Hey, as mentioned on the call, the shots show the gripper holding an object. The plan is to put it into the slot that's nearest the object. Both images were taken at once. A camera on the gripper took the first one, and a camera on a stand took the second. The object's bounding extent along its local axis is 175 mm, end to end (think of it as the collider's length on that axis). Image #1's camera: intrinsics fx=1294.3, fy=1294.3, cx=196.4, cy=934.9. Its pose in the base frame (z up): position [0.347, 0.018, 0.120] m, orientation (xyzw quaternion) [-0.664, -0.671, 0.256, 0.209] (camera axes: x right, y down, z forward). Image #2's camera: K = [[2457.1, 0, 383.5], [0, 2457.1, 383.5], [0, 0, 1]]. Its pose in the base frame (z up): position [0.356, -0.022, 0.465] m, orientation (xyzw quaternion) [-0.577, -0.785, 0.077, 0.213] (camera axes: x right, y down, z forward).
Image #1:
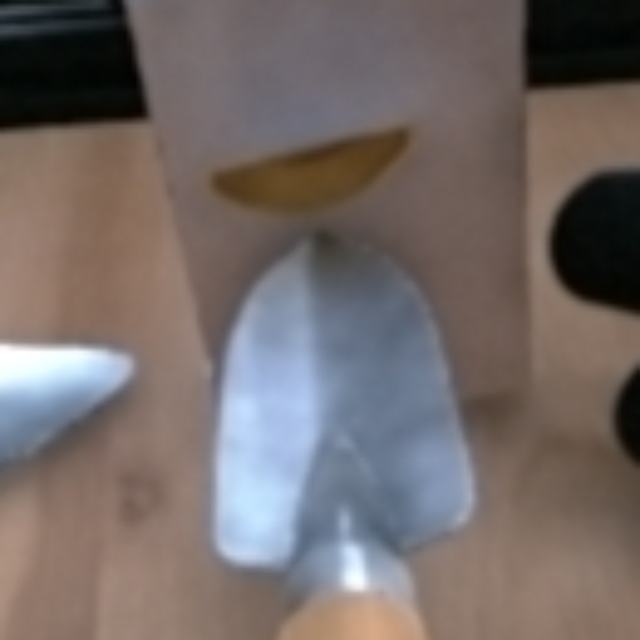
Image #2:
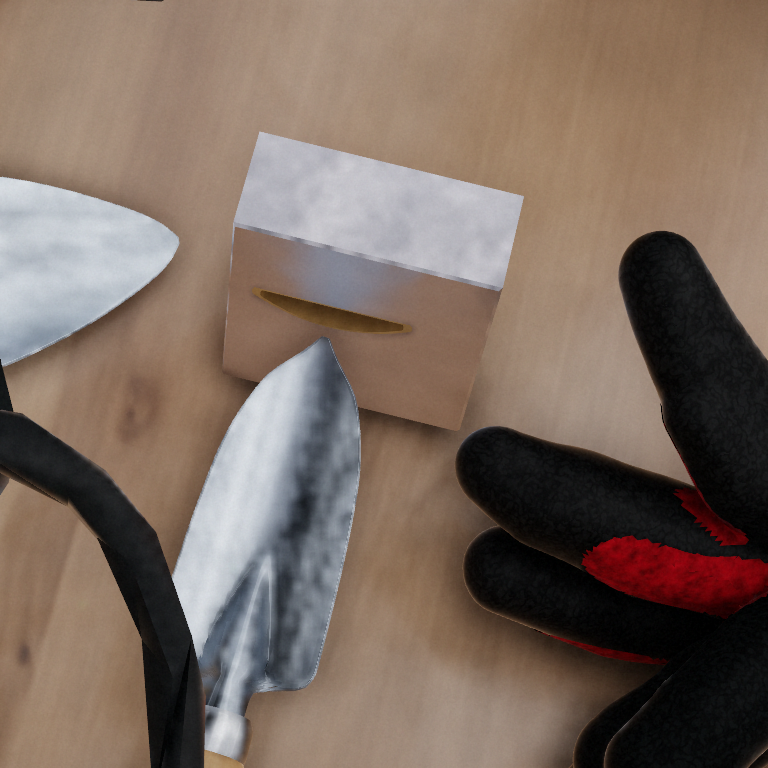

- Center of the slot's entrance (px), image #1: (312,180)
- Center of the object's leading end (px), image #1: (317,231)
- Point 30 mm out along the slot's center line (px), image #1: (323,278)
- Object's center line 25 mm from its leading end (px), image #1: (325,336)
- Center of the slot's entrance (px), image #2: (330,317)
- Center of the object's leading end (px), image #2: (325,337)
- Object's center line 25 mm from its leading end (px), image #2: (291,455)
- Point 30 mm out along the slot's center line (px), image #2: (294,455)
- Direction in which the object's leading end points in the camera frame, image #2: [0.26, -0.92, 0.31]
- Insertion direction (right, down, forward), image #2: [0.22, -0.88, 0.42]
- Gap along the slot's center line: 1.4 mm
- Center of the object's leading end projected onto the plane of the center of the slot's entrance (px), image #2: (327,331)
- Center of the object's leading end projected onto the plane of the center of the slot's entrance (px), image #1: (317,226)
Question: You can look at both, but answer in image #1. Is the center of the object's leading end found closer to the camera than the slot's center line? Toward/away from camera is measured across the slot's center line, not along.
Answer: No
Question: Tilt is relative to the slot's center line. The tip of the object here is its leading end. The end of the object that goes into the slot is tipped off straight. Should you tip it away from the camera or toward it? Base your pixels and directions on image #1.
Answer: away
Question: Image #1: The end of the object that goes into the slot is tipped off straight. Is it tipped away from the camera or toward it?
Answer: toward
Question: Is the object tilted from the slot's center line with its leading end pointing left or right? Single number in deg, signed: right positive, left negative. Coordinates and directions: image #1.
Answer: 1
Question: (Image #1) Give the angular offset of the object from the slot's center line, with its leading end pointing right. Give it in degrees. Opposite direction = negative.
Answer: 1
